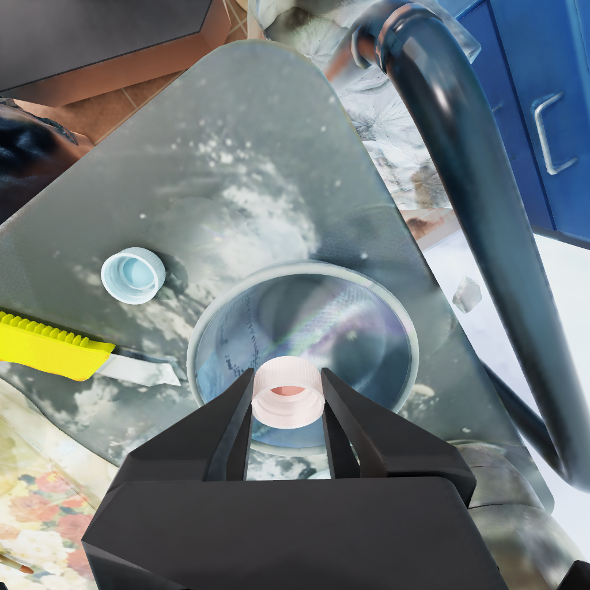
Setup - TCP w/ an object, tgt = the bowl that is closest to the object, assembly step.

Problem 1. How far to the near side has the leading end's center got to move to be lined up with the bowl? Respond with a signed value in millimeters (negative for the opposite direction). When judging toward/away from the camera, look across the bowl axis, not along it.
-2.1
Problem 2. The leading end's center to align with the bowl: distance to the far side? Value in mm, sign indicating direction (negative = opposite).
2.1
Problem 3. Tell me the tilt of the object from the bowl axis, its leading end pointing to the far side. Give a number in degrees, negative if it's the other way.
-11.2
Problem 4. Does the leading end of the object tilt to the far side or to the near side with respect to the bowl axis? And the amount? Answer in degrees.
11.2° to the near side
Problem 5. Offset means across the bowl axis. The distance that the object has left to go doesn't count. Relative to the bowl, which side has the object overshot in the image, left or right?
Left
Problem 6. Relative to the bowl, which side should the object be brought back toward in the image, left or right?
Right
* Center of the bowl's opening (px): (304, 375)
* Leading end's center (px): (287, 377)
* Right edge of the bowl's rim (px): (412, 366)
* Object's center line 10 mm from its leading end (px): (288, 395)
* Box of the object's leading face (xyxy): [255, 354, 319, 397]
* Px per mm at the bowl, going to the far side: 1.7
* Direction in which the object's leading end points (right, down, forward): [-0.04, -0.57, 0.82]
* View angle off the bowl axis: 38.4°
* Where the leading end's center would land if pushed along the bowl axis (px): (287, 373)
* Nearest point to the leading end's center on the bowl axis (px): (305, 379)
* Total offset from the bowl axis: 8.4 mm
